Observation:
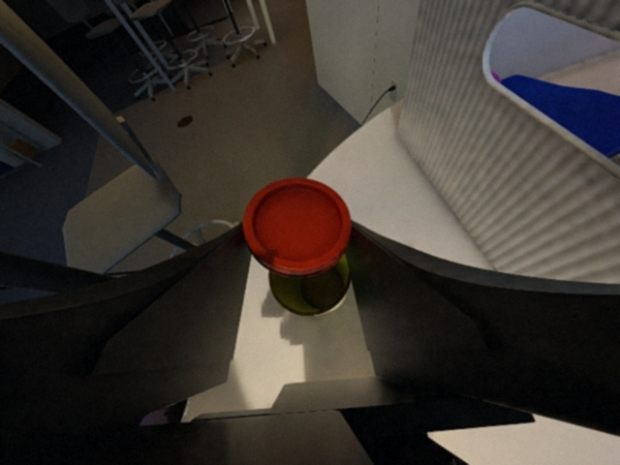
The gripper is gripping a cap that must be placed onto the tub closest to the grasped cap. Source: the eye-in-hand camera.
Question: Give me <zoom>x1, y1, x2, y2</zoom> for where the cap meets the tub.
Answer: <zoom>170, 160, 400, 390</zoom>
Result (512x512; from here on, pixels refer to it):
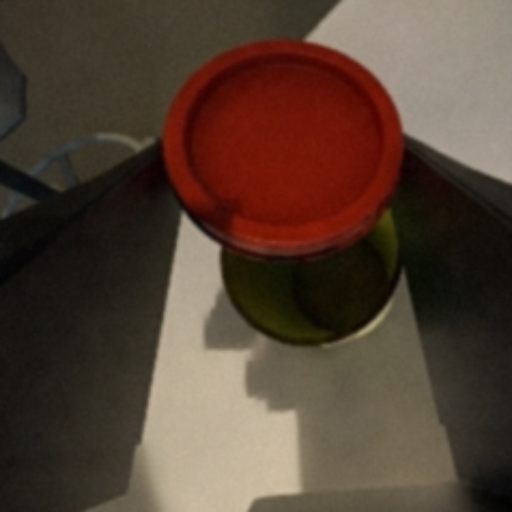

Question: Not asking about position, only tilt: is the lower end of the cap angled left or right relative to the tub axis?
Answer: Left

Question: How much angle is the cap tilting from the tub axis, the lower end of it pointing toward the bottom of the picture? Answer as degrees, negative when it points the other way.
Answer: 1

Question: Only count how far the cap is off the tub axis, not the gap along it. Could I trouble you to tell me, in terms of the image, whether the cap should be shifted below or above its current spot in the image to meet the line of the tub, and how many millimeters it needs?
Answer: Below, 18.2 mm

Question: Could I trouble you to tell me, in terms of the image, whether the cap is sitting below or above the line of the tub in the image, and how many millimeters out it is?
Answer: Above, 18.2 mm

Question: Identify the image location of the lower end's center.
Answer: [286, 148]

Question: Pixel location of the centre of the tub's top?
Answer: [308, 244]

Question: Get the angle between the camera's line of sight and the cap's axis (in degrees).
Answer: 30

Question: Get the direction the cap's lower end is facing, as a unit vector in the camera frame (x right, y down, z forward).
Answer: [-0.05, 0.47, 0.88]

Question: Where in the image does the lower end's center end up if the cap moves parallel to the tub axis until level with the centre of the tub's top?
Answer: [306, 185]

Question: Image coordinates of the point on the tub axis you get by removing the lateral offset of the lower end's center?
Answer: [287, 215]

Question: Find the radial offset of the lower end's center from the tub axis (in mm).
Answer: 18.2
